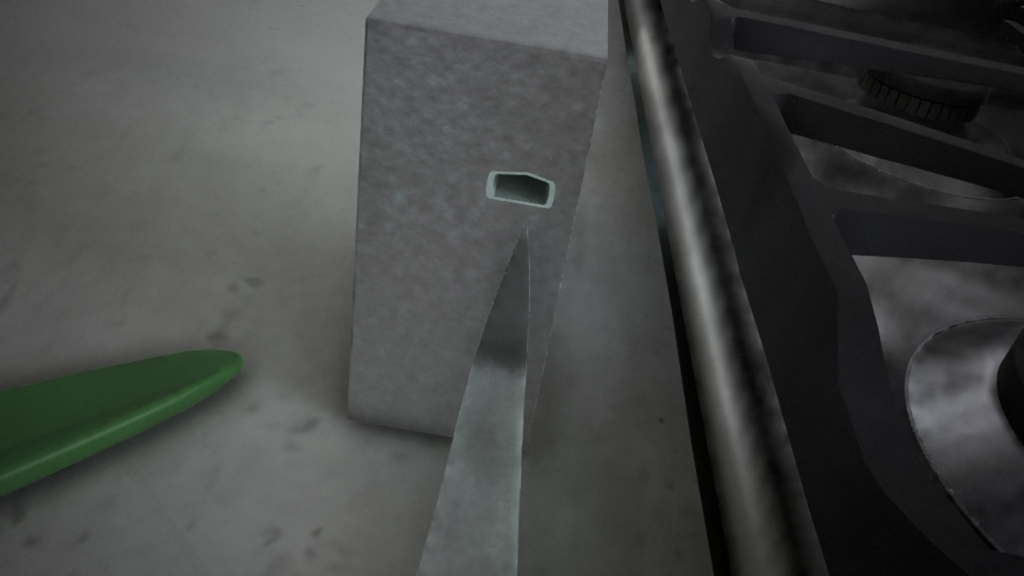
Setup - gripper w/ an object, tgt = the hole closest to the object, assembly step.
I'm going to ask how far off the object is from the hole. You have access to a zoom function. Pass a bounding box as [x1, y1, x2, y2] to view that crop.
[330, 0, 680, 350]
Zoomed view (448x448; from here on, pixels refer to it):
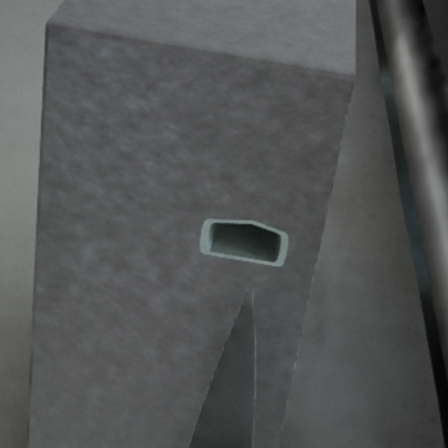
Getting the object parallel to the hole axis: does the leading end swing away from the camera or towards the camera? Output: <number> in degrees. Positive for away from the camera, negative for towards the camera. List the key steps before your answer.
If it were straight, the object would be seen about 29° from end-on
It's seen about 31° from end-on
Its back end leans 31 - 29 = 2° away from the camera, so its leading end points towards the camera
Final answer: 2
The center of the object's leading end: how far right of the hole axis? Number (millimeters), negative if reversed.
1.6
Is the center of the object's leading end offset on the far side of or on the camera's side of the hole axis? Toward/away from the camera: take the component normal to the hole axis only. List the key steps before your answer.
Leading end at (250, 285), hole at (244, 240)
Gap along the axis ≈ 21.5 mm
Pushed straight in, it lands at (264, 198)
Its miss has a component of 44.4 px towards the camera
Scale that way ≈ 7.46 px/mm
Offset = 44.4 / 7.46 = 6.0 mm
Final answer: camera's side
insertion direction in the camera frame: [0.09, -0.55, 0.83]
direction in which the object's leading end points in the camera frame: [0.09, -0.57, 0.82]
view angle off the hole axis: 27 degrees
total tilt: 2 degrees
